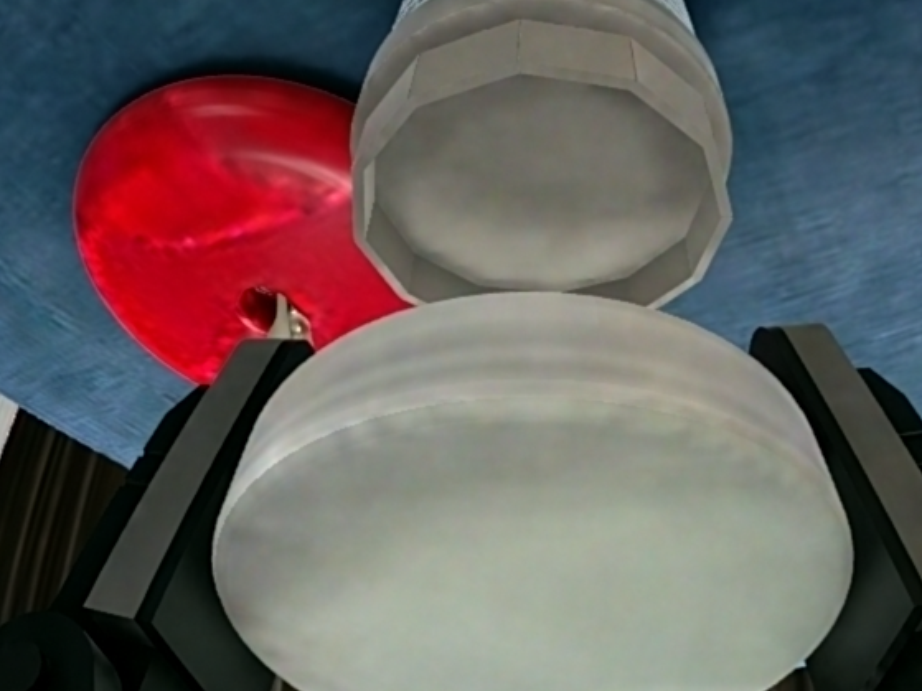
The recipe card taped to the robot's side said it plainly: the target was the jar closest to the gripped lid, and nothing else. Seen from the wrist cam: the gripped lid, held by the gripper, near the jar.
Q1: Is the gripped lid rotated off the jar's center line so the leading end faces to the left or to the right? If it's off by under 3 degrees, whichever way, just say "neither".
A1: neither
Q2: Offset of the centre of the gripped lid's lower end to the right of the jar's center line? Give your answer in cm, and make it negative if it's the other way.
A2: -0.02
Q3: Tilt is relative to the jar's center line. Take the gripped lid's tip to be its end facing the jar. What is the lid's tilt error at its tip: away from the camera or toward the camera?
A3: The tip is off by 18° away from the camera.
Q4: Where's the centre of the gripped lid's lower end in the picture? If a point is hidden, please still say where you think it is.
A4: (532, 537)
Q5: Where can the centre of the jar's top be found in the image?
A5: (538, 226)
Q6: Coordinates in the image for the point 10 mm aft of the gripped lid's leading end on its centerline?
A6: (533, 632)
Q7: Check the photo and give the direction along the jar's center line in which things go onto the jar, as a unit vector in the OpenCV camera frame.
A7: [-0.02, -0.82, 0.58]
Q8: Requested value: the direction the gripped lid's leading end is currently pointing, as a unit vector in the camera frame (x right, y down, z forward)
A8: [-0.04, -0.60, 0.80]
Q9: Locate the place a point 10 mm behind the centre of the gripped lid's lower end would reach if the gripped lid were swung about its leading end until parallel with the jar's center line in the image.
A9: (532, 646)
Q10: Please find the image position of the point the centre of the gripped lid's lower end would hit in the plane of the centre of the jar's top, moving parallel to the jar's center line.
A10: (536, 227)
